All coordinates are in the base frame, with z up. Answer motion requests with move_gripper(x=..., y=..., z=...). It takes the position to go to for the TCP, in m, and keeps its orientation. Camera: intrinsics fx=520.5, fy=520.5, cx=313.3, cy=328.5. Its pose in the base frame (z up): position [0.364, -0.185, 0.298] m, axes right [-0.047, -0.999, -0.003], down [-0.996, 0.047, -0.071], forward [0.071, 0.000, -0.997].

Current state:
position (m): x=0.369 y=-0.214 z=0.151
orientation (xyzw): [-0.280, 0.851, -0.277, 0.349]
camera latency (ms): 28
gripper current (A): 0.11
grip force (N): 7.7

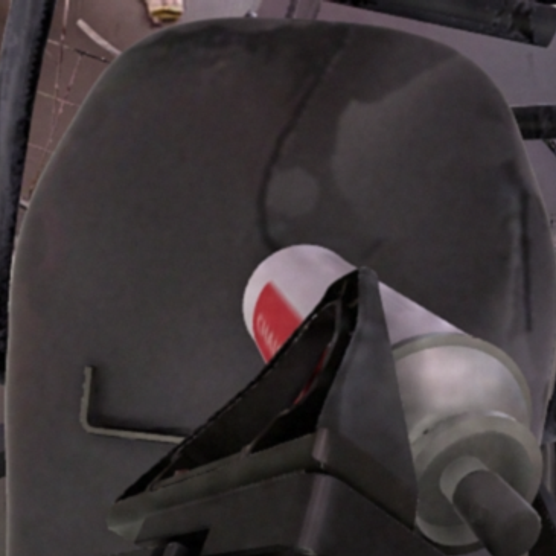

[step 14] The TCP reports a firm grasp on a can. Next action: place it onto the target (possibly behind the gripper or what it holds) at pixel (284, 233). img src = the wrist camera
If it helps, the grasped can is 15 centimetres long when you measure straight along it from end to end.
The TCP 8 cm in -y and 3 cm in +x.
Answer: move_gripper(x=0.399, y=-0.294, z=0.151)

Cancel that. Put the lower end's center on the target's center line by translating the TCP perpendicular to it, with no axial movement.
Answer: move_gripper(x=0.405, y=-0.207, z=0.151)
